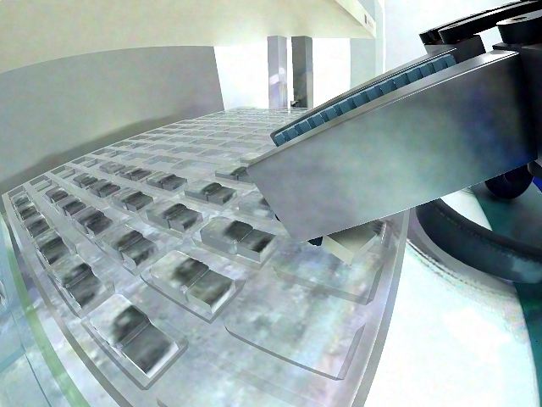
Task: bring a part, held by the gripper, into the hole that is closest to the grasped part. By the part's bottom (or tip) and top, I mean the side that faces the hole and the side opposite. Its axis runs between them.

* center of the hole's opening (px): (330, 264)
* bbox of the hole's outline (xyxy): [270, 236, 384, 299]
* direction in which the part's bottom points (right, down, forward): [-0.05, 0.83, 0.56]
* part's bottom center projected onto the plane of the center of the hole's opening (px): (318, 267)
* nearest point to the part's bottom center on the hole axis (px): (334, 230)

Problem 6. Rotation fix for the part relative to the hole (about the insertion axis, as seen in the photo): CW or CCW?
CCW

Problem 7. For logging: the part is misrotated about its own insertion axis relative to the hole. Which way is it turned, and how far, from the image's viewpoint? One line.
clockwise 19 degrees

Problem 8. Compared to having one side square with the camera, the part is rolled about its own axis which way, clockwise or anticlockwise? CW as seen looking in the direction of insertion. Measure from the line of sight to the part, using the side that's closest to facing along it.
clockwise

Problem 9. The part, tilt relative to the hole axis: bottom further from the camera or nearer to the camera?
further

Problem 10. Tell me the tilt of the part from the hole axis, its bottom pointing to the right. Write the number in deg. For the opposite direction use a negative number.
-7

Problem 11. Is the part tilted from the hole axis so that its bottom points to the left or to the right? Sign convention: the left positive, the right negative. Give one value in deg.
+7

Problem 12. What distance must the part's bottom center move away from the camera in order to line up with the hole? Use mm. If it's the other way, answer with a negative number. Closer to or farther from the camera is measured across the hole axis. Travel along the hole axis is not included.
+1.9

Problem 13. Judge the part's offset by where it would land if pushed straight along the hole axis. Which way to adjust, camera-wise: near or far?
Far.
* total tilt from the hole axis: 8°
